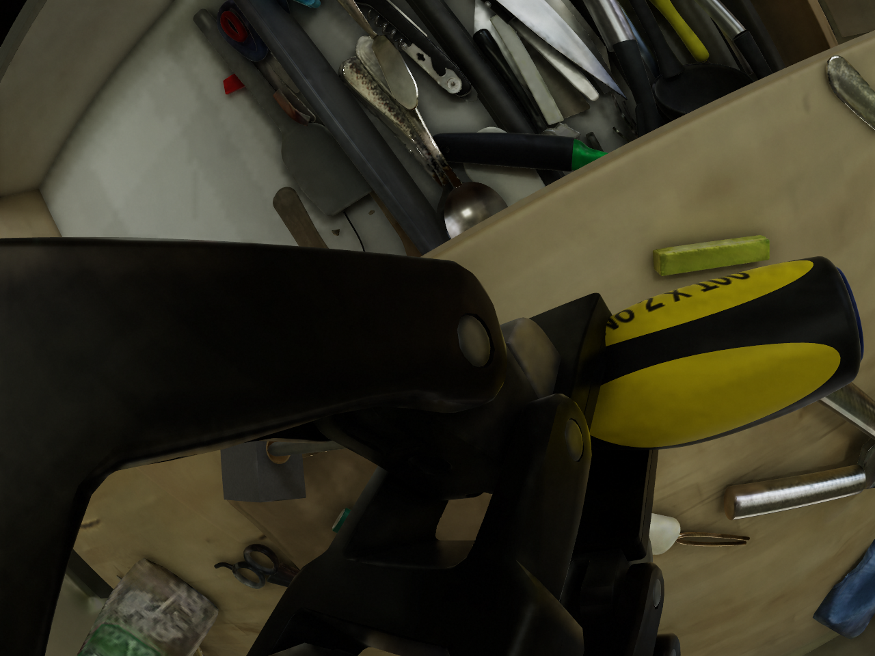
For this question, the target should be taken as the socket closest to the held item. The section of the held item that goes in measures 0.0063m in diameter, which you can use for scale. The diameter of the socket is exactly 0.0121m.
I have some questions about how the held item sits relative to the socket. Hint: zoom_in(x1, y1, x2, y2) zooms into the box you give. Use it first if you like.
zoom_in(210, 410, 310, 510)
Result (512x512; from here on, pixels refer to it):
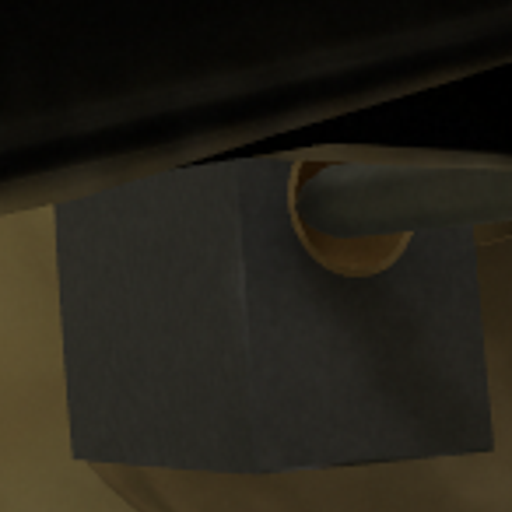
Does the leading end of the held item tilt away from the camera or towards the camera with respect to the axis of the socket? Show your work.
Leading end at (302, 206)
30 mm back along its center line: (475, 183)
If it were straight, that would be at (510, 182)
The difference has a component of 33.4 px towards the camera
At about 10.43 px/mm, that's 33.4 / 10.43 = 3.2 mm
Its back end leans asin(3.2 / 30) = 6° that way, so its leading end points away from the camera
So: away
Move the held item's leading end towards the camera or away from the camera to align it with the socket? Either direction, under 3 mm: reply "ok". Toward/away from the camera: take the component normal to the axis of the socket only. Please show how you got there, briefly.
Leading end at (302, 206), socket at (353, 200)
Gap along the axis ≈ 1.6 mm
Pushed straight in, it lands at (292, 207)
Its miss has a component of 61.0 px towards the camera
Scale that way ≈ 9.44 px/mm
Offset = 61.0 / 9.44 = 6.5 mm
So: away
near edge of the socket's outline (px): (296, 206)
